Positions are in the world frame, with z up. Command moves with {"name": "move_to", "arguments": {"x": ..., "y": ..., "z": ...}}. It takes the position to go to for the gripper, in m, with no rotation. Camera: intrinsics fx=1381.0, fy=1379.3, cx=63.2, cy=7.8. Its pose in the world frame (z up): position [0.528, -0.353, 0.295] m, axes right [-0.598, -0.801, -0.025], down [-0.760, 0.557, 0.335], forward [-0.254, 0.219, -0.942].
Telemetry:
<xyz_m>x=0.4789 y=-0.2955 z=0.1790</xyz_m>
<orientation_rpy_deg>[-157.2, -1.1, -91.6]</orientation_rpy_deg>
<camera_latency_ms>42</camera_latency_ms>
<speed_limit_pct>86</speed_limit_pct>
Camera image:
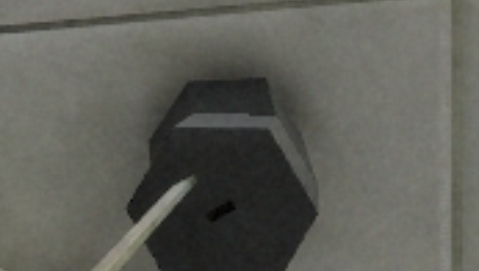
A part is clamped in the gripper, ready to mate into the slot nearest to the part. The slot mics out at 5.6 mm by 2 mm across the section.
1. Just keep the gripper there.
{"name": "move_to", "arguments": {"x": 0.4789, "y": -0.2955, "z": 0.1790}}
